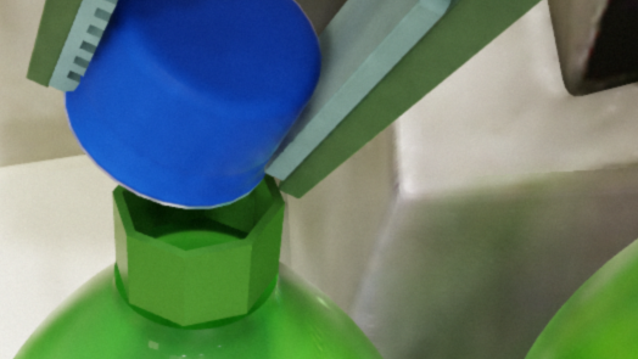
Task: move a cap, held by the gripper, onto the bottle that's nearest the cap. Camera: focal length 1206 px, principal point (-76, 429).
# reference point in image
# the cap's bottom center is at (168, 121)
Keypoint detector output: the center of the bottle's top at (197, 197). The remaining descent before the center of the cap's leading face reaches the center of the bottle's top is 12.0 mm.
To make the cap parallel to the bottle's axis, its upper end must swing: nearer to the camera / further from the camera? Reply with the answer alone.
further
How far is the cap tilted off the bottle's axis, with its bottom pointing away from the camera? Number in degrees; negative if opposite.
+5.7
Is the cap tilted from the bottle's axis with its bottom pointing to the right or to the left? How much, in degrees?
left, 23.0°
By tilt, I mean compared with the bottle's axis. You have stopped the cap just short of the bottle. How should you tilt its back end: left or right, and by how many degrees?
Left, 23.0°
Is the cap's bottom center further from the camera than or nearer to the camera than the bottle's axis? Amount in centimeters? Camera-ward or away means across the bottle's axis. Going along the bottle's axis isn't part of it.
further, 0.31 cm
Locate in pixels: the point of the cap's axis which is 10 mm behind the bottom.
(196, 71)
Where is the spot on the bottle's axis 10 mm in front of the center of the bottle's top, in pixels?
(198, 145)
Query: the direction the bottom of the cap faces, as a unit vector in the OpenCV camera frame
[-0.22, 0.46, 0.86]
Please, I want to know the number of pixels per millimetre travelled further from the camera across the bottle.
4.7
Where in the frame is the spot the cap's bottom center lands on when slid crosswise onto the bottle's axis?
(198, 133)
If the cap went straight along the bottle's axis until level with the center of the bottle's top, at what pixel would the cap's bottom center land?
(168, 183)
